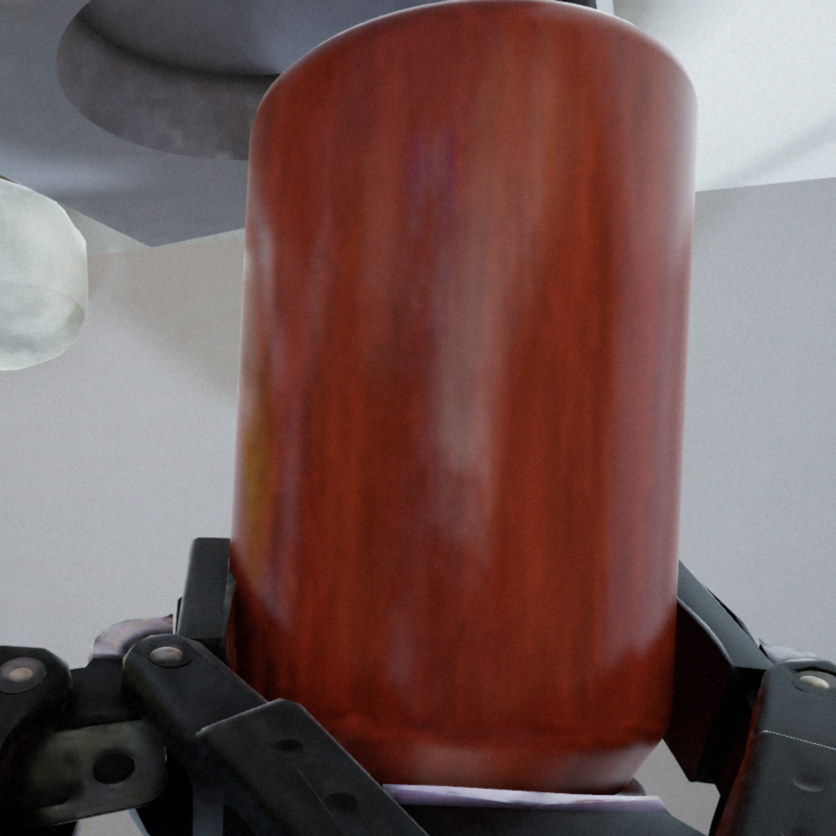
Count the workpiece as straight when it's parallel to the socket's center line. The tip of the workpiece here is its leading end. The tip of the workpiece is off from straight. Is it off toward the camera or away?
away

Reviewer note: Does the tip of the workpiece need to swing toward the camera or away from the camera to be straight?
The tip needs to swing 5° toward the camera.

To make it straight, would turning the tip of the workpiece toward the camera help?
Yes

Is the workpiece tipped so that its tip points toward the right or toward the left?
Its tip points toward the right.

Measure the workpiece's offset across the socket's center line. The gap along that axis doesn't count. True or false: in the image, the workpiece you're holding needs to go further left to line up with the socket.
True

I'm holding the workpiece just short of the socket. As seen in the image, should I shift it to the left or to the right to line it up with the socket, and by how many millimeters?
To the left, 32 mm
